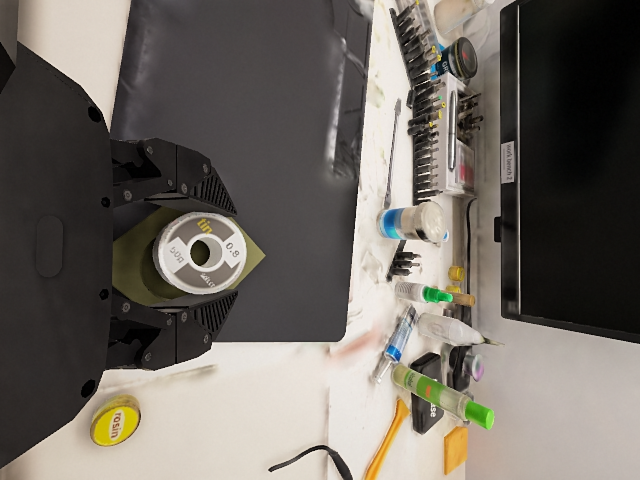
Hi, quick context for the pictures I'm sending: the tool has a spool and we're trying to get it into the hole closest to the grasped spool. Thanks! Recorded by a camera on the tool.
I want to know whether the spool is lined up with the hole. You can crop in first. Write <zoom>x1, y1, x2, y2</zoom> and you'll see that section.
<zoom>80, 160, 260, 340</zoom>
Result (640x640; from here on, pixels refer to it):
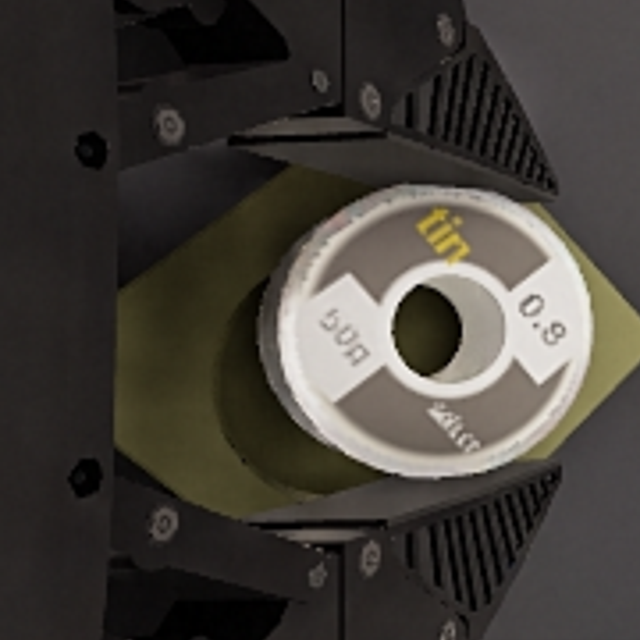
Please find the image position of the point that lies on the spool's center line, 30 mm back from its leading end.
(450, 332)
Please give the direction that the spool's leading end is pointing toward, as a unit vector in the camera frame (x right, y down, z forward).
[-0.62, 0.03, 0.79]
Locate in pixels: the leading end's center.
(411, 331)
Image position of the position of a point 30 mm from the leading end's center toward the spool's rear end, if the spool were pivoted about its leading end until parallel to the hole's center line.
(444, 335)
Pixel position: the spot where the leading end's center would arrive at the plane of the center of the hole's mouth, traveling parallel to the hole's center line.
(408, 330)
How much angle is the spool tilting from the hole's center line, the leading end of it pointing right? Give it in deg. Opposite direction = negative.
-2.4
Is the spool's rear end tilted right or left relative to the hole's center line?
Right
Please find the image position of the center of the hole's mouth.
(373, 376)
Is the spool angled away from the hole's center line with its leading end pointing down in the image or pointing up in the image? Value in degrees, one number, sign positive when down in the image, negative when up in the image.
1.1
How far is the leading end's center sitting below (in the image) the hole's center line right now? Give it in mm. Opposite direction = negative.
-10
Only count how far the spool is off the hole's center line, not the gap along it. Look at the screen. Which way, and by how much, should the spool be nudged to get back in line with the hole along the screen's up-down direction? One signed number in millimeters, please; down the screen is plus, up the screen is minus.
+10 mm
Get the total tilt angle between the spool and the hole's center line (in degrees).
2.6°
